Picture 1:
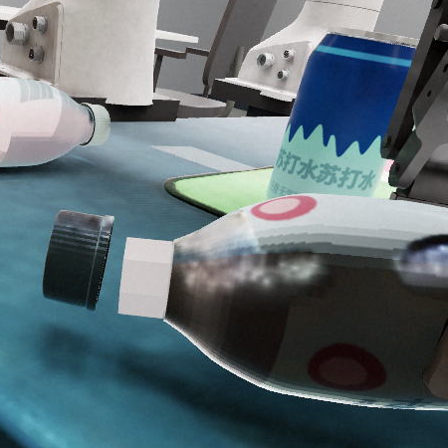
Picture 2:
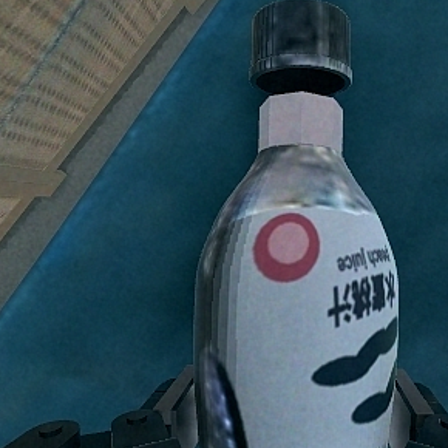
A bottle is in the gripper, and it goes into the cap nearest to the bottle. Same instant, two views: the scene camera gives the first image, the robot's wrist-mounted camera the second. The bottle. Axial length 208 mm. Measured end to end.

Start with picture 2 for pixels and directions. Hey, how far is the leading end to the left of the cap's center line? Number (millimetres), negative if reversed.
0

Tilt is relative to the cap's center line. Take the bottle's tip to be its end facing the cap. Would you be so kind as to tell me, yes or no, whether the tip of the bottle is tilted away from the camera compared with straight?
Yes

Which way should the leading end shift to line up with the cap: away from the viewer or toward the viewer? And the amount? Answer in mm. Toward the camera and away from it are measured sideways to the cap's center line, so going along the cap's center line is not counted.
toward, 3 mm

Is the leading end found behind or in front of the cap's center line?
behind

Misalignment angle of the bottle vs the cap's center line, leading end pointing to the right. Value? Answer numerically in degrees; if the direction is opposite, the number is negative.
0.9
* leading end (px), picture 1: (123, 275)
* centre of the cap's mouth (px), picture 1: (104, 264)
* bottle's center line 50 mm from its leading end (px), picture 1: (269, 291)
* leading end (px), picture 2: (301, 108)
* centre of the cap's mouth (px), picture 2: (300, 84)
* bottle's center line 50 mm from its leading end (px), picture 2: (298, 256)
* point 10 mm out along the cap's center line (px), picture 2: (300, 115)
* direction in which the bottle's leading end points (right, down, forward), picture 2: [0.02, -1.00, -0.03]
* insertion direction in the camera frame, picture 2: [0.01, -0.99, -0.12]
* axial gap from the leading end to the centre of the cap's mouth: 7 mm
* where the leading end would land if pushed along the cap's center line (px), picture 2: (301, 86)
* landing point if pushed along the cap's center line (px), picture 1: (103, 271)

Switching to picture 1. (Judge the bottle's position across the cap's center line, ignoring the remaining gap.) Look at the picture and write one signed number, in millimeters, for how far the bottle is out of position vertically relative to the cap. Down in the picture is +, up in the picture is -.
+2 mm

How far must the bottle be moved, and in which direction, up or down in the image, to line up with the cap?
2 mm up

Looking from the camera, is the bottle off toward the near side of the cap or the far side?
Far side

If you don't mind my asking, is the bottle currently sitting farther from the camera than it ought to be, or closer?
farther
